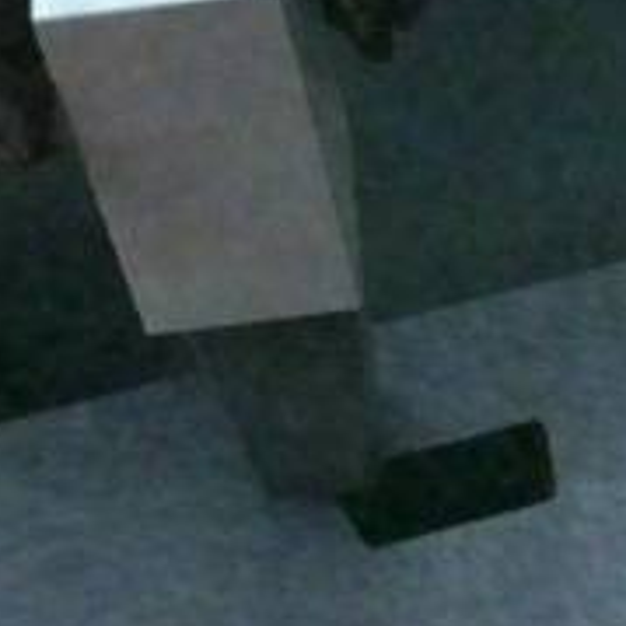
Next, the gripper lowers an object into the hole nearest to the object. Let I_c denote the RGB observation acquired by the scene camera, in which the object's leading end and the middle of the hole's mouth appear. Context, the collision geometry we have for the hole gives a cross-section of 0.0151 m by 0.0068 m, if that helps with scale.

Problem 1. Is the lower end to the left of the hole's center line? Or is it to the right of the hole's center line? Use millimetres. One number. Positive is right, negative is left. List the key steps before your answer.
Lower end at (324, 474), hole at (448, 485)
Gap along the axis ≈ 2.1 mm
Pushed straight in, it lands at (325, 493)
Its miss has a component of 123.6 px left
Scale that way ≈ 15.09 px/mm
Offset = 123.6 / 15.09 = 8.2 mm
Answer: -8.2

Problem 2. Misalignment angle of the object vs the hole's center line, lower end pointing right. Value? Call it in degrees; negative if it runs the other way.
5

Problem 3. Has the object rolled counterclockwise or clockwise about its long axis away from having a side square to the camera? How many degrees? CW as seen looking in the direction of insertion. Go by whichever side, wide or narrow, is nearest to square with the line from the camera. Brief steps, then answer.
Across its lower end, its midline runs from (258, 483) to (389, 466)
Square to the camera, that would run from (260, 494) to (387, 455)
So it's rolled about 11° clockwise
Answer: Clockwise, 11 degrees

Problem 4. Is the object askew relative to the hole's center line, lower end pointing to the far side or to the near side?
Far side

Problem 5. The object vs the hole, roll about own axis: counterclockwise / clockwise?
Clockwise

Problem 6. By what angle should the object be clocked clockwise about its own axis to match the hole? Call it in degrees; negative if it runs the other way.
-13
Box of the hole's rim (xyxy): [329, 420, 555, 546]
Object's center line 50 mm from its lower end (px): (200, 73)
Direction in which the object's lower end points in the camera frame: [0.04, 0.50, 0.87]
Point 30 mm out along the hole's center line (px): (437, 193)
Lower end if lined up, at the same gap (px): (448, 466)
